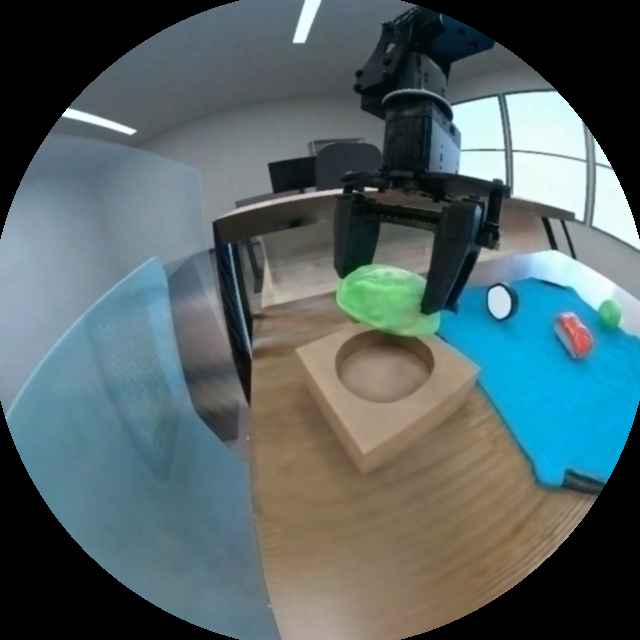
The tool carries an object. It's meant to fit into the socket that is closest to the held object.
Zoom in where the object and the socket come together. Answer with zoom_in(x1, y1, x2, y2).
zoom_in(320, 260, 520, 460)
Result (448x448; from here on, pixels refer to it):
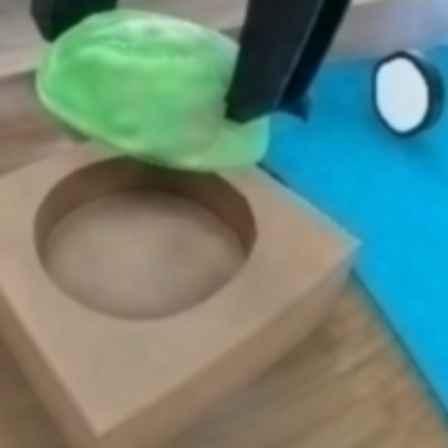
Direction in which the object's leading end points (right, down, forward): [-0.21, 0.91, 0.36]
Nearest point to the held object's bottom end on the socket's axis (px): [147, 139]
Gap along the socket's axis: 28.8 mm
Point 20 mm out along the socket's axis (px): [146, 167]
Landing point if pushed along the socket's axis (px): [145, 203]
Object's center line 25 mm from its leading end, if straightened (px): [149, 31]
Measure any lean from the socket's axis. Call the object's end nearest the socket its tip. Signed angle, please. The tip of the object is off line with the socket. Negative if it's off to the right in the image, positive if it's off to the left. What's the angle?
16°
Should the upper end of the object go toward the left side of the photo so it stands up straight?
Yes
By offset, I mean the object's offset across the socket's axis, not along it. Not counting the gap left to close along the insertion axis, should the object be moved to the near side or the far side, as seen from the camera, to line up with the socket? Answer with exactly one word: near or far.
near
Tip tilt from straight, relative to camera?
17° toward the camera.
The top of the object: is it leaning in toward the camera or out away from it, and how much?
Out away from the camera, 17 degrees
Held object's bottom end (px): [148, 120]
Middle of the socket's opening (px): [144, 223]
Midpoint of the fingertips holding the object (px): [158, 71]
